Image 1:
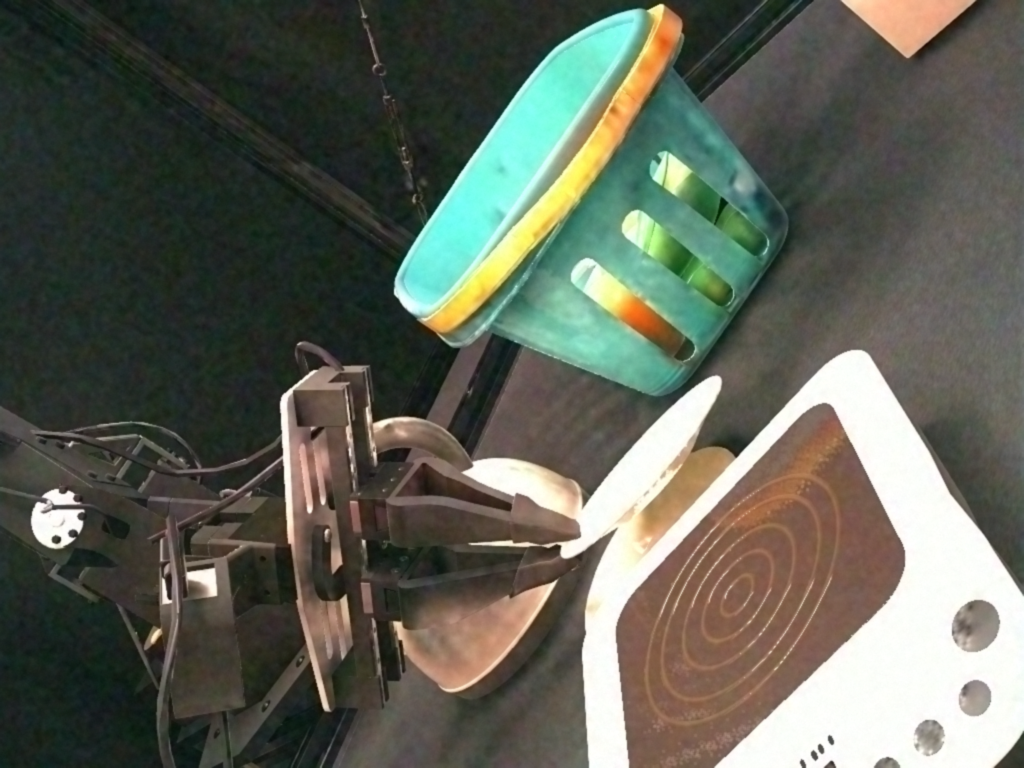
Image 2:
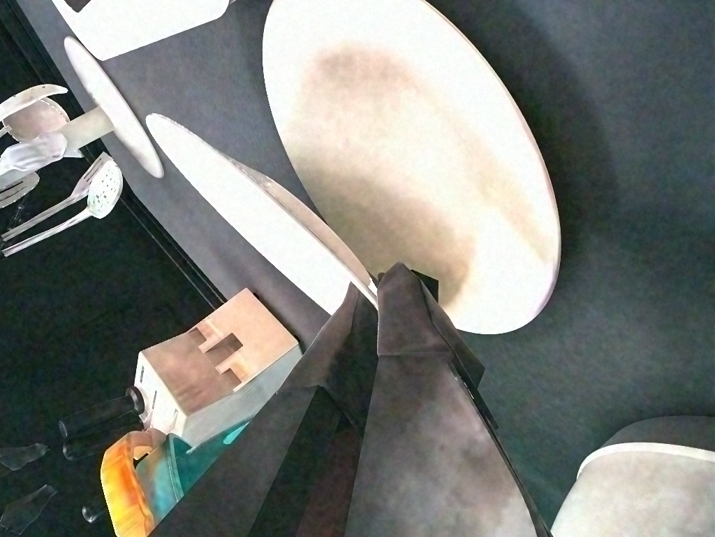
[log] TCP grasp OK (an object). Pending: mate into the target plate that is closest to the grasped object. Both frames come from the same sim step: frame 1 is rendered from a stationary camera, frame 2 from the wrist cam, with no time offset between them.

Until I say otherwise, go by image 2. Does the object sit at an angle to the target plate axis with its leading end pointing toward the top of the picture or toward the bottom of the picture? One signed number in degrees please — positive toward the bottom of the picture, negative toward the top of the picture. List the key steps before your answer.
Leading end at [308, 232]
10 mm back along its center line: [284, 258]
If it were straight, that would be at [280, 252]
The difference has a component of 6.8 px toward the bottom of the picture
At about 3.6 px/mm, that's 6.8 / 3.6 = 1.9 mm
Its back end leans asin(1.9 / 10) = 11° that way, so its leading end points toward the top of the picture
Answer: -11
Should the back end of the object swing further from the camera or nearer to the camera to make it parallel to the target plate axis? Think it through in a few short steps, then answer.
Leading end at [308, 232]
10 mm back along its center line: [284, 258]
If it were straight, that would be at [280, 252]
The difference has a component of 1.2 px further from the camera
At about 0.89 px/mm, that's 1.2 / 0.89 = 1.3 mm
Its back end leans asin(1.3 / 10) = 7° that way, so its leading end points nearer to the camera
Answer: Nearer
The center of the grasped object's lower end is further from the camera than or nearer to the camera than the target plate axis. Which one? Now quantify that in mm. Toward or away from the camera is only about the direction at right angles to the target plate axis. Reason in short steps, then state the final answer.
Image 2: leading end at [308, 232], target plate at [382, 183]
Image 1: leading end at [655, 480], target plate at [658, 546]
Let g be the gap along the axis, d the offset away from image 2's camera, and s the offset downward in image 2
s ≈ -0.9 mm
In image 2 it looks 25.2 mm out along the axis: 0.87 g + 0.49 d = 25.2
In image 1 it looks -22.1 mm across the axis (down is positive): -1.0 d + 0.09 s = -22.1
Solving: g = 16.6 mm, d = 22.0 mm
Answer: 22.0 mm further
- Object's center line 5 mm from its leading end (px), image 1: [646, 472]
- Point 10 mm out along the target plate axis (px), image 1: [639, 533]
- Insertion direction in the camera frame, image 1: [0.80, 0.55, 0.24]
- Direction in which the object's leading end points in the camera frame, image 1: [0.75, 0.66, 0.04]
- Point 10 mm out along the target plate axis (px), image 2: [353, 204]
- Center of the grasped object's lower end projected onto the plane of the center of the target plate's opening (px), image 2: [351, 201]
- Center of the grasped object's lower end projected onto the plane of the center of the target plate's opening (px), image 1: [686, 501]
